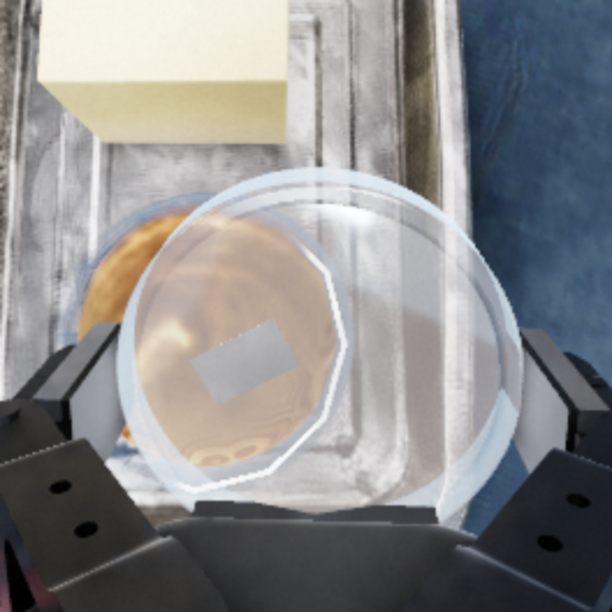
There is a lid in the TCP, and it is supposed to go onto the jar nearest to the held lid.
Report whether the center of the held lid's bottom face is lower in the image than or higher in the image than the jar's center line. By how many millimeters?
Lower, 0.7 mm
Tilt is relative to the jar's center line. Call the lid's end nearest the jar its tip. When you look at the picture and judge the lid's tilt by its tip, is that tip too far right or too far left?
The tip is too far right.
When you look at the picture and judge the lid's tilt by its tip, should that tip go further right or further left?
The tip should go further left.
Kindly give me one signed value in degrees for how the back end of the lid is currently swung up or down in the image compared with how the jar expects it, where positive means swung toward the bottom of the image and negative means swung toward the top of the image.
+21°
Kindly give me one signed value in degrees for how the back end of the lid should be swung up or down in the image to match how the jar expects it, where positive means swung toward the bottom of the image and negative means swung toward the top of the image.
-21°
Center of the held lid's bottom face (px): [317, 351]
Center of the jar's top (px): [202, 340]
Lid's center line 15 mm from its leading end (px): [316, 383]
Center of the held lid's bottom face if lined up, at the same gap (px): [190, 348]
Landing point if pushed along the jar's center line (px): [310, 343]
